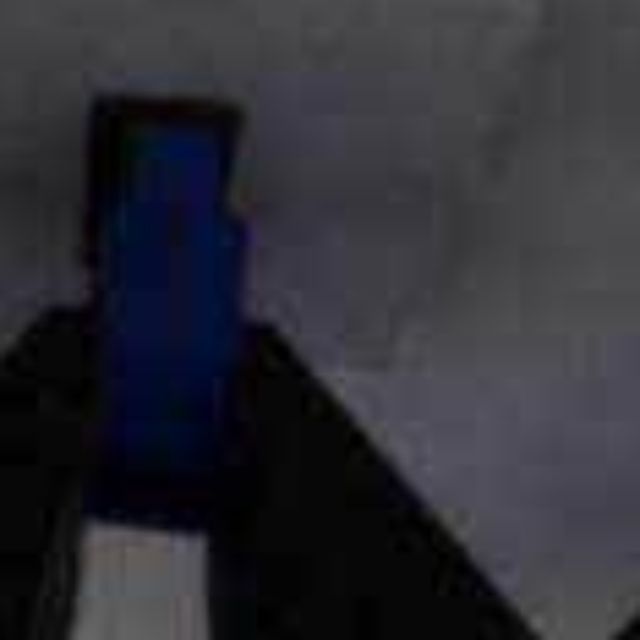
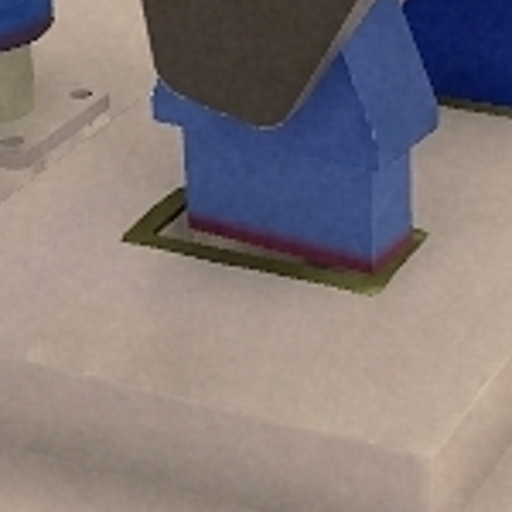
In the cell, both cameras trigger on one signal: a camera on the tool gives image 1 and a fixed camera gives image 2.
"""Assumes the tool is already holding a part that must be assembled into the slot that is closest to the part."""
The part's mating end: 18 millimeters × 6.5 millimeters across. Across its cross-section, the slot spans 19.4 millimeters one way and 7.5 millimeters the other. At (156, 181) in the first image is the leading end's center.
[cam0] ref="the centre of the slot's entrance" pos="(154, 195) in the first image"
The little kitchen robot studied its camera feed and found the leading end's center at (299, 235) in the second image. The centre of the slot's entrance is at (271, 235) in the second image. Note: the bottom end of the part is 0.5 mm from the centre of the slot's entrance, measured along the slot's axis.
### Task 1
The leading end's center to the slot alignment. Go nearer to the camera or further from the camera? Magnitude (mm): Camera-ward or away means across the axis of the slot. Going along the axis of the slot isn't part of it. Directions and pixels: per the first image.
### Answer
Further, 2.5 mm

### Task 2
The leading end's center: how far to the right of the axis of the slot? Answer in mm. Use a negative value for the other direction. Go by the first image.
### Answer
+0.1

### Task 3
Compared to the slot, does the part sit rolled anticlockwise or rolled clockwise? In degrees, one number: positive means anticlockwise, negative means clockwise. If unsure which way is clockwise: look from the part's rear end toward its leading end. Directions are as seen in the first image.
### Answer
-5

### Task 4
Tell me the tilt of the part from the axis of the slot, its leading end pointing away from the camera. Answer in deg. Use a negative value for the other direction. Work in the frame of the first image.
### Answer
-1

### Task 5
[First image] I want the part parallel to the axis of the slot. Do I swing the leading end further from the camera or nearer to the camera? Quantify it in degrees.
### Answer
Further, 1°

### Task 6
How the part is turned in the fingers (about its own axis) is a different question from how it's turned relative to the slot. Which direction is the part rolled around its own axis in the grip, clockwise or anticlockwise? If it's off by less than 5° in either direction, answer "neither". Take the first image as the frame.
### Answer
Clockwise
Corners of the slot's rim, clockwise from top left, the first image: (117, 115), (214, 122), (187, 266), (102, 259)
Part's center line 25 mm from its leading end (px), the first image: (146, 481)
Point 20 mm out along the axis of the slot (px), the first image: (149, 421)
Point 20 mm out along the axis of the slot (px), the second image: (262, 11)
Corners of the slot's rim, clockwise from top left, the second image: (147, 233), (191, 196), (396, 237), (358, 277)
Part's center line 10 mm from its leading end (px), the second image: (294, 125)
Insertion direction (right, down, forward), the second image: [0.01, 0.89, 0.45]
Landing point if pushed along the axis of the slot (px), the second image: (299, 240)
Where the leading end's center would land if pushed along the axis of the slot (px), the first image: (157, 176)

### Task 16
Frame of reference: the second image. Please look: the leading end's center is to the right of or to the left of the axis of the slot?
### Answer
Right
